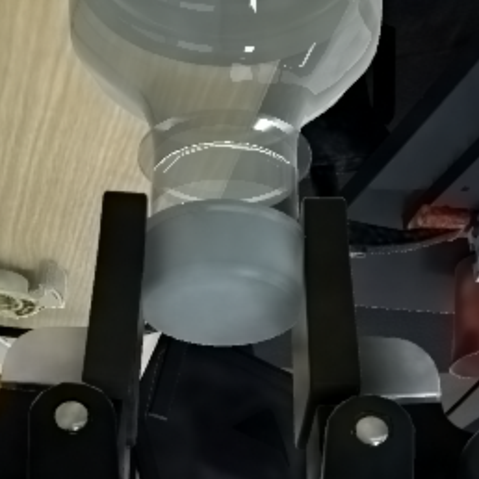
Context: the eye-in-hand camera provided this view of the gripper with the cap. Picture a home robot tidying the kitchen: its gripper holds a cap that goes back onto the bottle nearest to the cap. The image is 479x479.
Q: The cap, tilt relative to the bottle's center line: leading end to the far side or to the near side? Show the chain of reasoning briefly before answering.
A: Leading end at (221, 247)
10 mm back along its center line: (220, 299)
If it were straight, that would be at (221, 302)
The difference has a component of 2.3 px to the near side
At about 2.41 px/mm, that's 2.3 / 2.41 = 1.0 mm
Its rear end leans asin(1.0 / 10) = 6° that way, so its leading end points to the far side
Answer: far side
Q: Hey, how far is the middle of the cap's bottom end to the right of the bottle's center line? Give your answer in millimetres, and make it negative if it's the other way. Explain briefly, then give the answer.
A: Leading end at (221, 247), bottle at (224, 180)
Gap along the axis ≈ 13.4 mm
Pushed straight on, it lands at (222, 179)
Its miss has a component of 2.2 px left
Scale that way ≈ 5.76 px/mm
Offset = 2.2 / 5.76 = 0.4 mm
Answer: -0.4
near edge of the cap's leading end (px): (222, 197)
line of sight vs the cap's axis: 58°
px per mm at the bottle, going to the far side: 2.9
